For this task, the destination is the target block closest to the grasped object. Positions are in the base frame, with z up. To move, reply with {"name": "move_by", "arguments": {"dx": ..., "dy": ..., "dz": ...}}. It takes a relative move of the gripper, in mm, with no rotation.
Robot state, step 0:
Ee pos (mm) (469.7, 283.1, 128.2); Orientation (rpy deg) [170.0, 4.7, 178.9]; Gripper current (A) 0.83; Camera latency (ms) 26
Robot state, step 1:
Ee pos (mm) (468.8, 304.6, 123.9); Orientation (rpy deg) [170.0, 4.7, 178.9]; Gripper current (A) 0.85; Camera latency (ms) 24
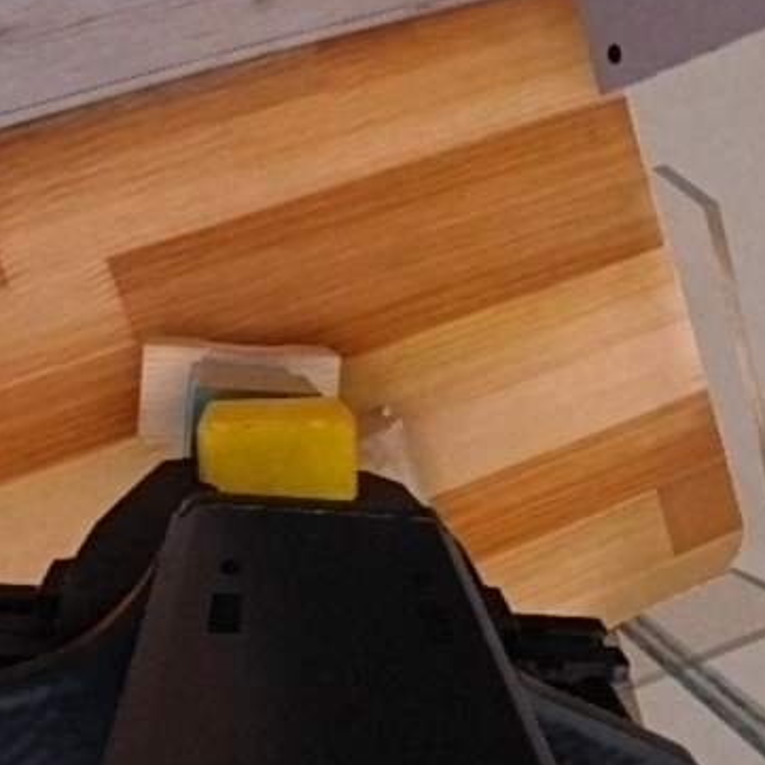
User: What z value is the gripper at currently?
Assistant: 123.9 mm
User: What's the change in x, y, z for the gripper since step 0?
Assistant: (-0.9, 21.5, -4.3)
